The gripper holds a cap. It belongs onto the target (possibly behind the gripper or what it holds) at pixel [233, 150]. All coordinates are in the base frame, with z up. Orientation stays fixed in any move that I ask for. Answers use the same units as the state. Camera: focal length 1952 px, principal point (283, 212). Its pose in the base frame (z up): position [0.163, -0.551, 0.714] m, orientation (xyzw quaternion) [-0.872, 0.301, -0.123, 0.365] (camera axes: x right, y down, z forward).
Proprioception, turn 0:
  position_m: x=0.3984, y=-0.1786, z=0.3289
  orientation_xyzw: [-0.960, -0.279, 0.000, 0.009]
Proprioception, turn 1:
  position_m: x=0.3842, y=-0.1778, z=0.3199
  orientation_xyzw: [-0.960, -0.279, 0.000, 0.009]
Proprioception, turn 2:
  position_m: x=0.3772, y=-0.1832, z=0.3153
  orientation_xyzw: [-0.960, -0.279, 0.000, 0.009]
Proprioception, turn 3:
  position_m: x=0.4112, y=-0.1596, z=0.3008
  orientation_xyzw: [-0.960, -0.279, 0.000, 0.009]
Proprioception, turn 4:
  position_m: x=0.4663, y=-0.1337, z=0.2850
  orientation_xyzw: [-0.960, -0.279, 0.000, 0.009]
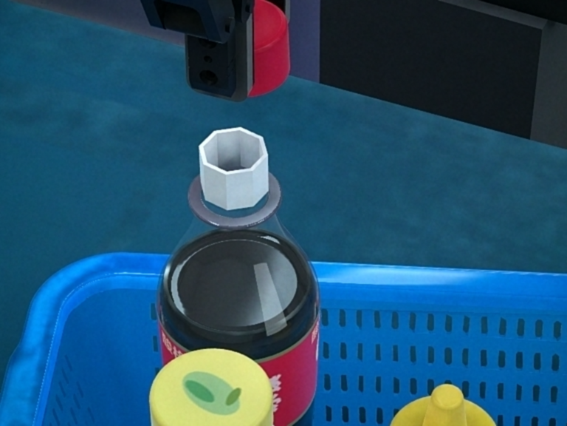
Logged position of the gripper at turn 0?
x=0.3984, y=-0.1786, z=0.3289
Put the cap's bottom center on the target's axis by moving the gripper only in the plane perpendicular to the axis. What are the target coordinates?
x=0.4581, y=-0.1358, z=0.2850
